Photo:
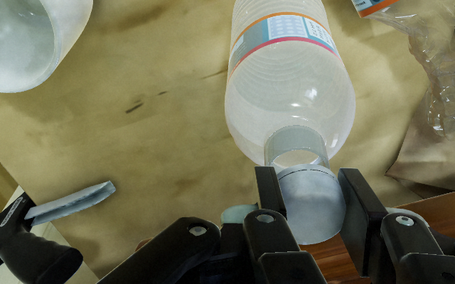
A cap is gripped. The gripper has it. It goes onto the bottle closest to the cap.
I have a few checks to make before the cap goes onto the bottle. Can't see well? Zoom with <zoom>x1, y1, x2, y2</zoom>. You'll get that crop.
<zoom>220, 60, 390, 230</zoom>
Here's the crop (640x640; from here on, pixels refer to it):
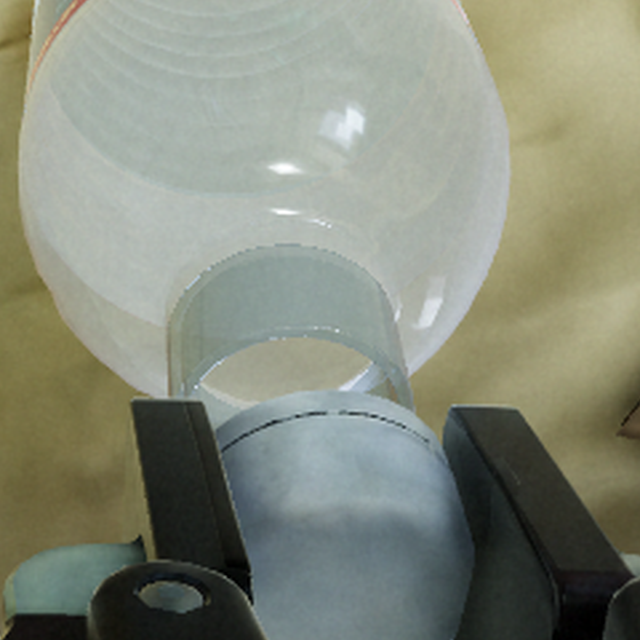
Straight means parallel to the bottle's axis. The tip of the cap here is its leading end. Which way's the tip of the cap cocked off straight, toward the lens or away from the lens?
Toward
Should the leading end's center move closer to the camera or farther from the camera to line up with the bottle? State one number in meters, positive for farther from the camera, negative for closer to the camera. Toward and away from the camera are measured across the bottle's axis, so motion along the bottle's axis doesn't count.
0.0043
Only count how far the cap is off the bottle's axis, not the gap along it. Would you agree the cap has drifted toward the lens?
Yes
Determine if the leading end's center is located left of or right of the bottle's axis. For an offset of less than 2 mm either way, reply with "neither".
neither
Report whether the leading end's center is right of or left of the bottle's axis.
Right
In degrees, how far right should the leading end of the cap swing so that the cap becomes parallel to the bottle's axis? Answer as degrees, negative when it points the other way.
4
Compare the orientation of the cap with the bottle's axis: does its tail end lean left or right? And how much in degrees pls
4° right
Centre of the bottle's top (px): [292, 425]
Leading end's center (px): [311, 492]
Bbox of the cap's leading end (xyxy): [176, 387, 447, 589]
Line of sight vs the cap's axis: 43°
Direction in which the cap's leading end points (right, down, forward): [-0.03, -0.58, 0.81]
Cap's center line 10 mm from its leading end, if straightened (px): [321, 562]
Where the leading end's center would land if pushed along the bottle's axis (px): [298, 392]
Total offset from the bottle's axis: 0.0045 m
